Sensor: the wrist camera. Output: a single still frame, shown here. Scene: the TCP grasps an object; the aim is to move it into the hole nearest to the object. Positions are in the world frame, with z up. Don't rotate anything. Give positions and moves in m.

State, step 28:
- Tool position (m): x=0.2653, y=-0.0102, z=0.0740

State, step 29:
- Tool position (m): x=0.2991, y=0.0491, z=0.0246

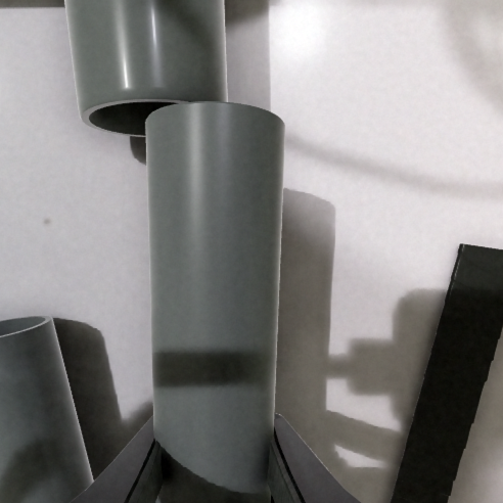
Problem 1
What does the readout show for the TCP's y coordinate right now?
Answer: 0.0491
